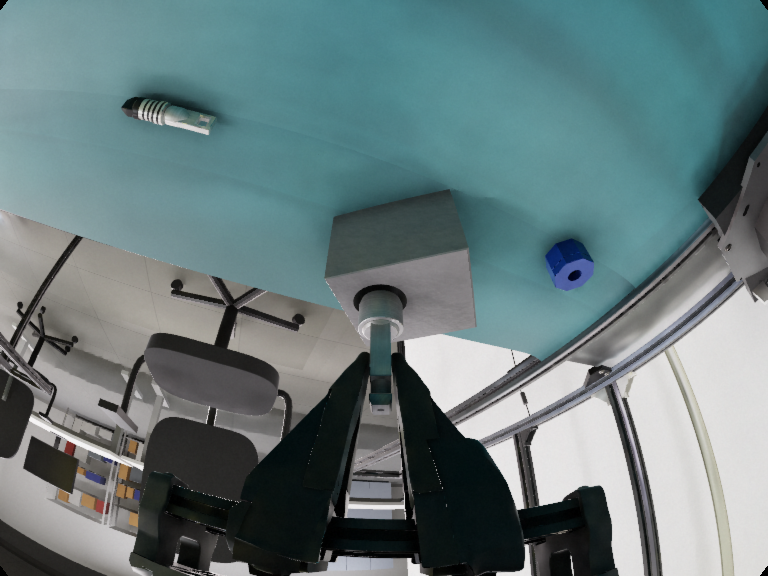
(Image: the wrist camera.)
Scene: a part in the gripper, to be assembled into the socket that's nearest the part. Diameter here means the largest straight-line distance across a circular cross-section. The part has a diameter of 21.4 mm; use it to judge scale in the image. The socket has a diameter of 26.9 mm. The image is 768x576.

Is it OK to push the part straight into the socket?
Yes. It's lined up and straight, so push it straight in.

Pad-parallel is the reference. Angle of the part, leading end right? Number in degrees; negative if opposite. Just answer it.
-1

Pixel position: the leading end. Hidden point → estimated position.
[380, 302]

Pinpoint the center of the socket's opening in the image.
[380, 302]

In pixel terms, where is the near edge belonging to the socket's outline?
[379, 284]

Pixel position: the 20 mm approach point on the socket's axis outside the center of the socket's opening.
[380, 335]

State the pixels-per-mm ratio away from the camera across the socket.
1.3

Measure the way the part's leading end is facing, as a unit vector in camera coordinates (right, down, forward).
[-0.01, -0.76, 0.65]

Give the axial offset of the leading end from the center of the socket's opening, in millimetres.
0.3 mm

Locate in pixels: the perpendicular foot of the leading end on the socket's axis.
[380, 302]

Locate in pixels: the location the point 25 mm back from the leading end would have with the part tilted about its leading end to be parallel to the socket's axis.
[381, 345]

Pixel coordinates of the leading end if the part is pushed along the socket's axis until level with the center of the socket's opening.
[380, 301]
